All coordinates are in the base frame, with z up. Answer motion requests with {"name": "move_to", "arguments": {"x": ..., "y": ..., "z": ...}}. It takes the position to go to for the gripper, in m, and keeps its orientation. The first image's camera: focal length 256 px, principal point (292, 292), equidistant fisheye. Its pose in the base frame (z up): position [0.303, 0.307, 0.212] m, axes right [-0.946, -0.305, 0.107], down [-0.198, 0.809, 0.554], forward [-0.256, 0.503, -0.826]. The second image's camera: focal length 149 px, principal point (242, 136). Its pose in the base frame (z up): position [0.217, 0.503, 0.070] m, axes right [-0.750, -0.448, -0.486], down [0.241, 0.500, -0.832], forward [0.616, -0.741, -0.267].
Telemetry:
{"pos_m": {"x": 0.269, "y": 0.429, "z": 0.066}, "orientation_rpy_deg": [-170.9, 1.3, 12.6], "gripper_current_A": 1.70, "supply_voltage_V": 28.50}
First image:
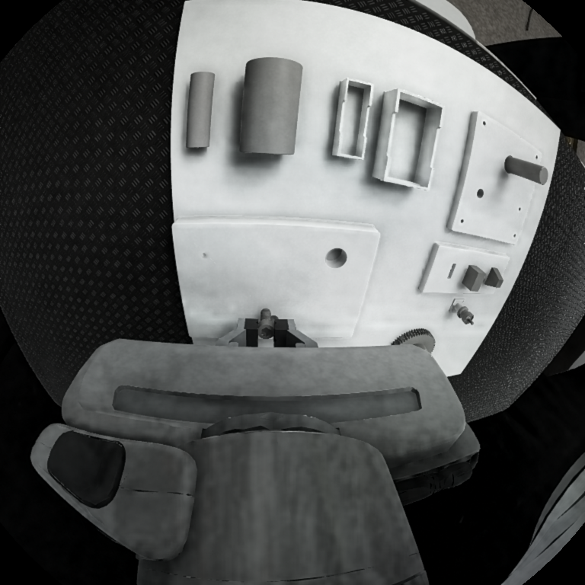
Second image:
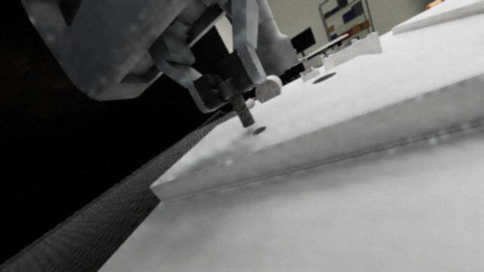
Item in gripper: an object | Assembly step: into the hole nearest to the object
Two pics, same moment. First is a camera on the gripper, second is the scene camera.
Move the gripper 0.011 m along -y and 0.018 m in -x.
{"name": "move_to", "arguments": {"x": 0.251, "y": 0.418, "z": 0.066}}
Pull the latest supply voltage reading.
28.50 V
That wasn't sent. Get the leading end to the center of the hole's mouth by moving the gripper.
{"name": "move_to", "arguments": {"x": 0.261, "y": 0.437, "z": 0.064}}
